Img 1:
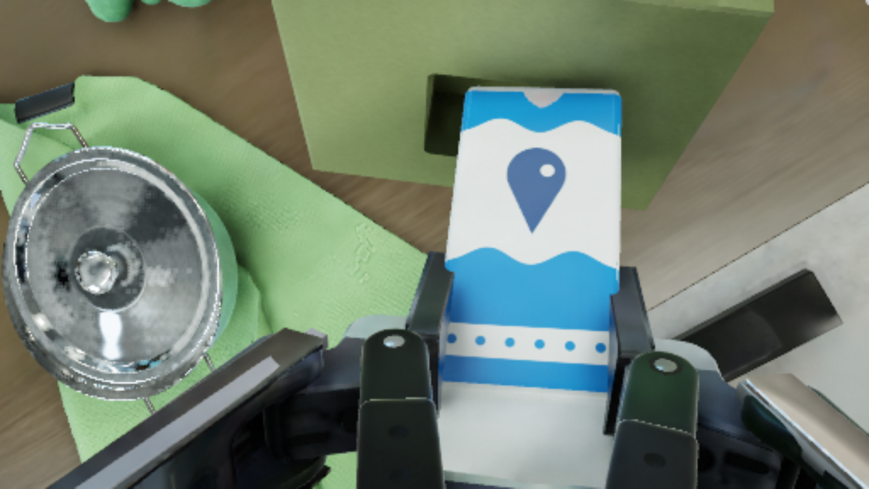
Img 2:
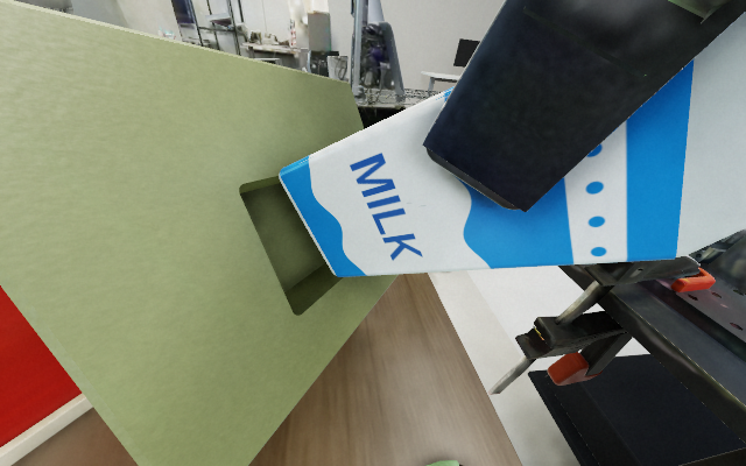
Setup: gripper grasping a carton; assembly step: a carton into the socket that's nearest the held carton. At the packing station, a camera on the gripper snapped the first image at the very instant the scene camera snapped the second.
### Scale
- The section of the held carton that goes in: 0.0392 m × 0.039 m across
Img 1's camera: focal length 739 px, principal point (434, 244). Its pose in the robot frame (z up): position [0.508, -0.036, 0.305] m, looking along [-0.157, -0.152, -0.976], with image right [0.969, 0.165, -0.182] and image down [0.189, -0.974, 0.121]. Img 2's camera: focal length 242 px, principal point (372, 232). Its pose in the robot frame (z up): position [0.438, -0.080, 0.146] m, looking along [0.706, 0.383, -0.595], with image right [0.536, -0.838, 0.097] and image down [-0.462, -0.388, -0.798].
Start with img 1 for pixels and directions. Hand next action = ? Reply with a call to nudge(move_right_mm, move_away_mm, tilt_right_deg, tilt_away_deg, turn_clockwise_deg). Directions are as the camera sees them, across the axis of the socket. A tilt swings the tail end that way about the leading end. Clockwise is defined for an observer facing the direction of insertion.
nudge(-12.4, 4.2, -1, -1, 10)
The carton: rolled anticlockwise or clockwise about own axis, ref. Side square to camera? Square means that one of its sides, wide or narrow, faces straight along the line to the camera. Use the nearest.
Anticlockwise
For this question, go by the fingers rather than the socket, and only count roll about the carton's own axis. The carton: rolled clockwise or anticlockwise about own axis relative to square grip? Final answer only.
Anticlockwise
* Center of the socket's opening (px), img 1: (496, 124)
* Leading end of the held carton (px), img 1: (541, 124)
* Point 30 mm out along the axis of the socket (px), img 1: (485, 220)
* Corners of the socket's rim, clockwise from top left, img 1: (426, 71), (583, 90), (555, 169), (423, 153)
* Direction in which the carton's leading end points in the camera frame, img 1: [0.11, -0.91, 0.39]
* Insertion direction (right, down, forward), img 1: [0.12, -0.91, 0.40]
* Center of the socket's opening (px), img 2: (316, 230)
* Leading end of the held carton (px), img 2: (336, 205)
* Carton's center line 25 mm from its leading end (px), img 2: (396, 188)
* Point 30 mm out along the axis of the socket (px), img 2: (394, 213)
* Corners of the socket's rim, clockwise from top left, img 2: (234, 184), (332, 163), (366, 257), (296, 319)
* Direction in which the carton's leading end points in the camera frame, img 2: [-0.83, 0.14, 0.54]
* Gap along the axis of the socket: 1.7 mm
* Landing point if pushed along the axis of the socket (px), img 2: (333, 206)
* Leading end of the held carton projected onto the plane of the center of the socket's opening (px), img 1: (541, 119)
